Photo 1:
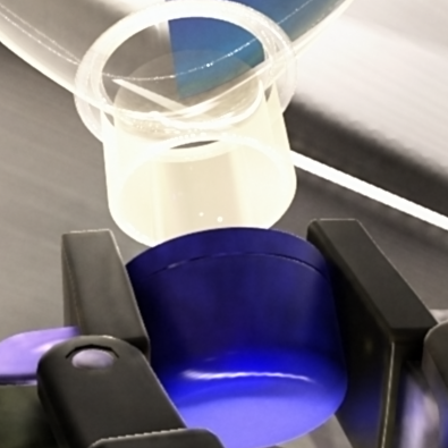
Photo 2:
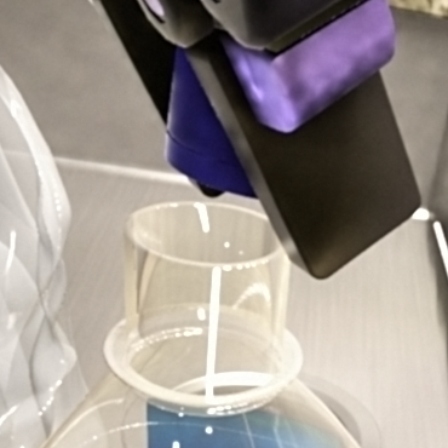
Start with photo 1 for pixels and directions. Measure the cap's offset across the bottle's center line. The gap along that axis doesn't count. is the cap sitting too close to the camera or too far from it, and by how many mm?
too far from the camera, 10.3 mm

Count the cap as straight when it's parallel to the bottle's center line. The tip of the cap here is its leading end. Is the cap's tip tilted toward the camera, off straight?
Yes.
